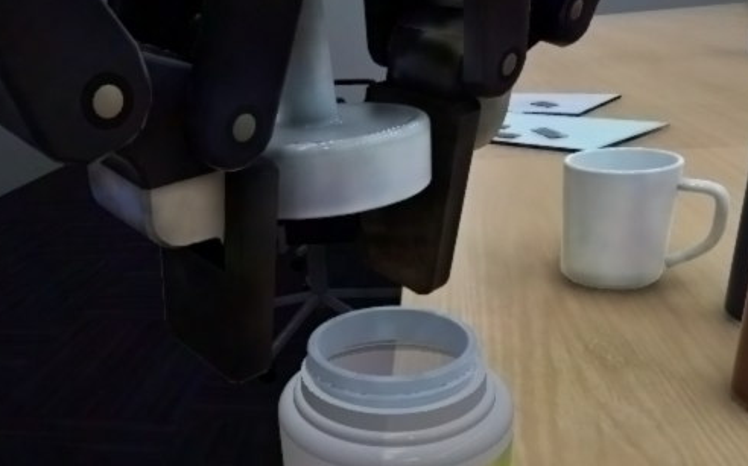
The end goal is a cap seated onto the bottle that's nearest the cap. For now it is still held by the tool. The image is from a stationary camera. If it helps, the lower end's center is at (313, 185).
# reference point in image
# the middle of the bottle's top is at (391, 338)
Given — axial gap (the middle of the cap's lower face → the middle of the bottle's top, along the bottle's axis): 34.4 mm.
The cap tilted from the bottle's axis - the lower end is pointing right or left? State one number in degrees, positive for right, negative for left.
0
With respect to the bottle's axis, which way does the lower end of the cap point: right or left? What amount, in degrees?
0 degrees
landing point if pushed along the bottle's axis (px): (326, 359)
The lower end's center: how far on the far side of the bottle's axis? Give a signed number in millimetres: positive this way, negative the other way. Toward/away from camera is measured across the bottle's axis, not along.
-7.8
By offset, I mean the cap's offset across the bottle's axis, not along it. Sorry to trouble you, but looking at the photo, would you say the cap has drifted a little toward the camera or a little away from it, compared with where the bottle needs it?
toward
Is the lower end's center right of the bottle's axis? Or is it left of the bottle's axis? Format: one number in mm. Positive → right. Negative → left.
-12.9
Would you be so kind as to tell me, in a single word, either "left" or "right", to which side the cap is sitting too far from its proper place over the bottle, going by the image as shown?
left
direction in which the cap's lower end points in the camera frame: [0.10, 0.90, 0.42]
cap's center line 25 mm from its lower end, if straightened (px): (302, 29)
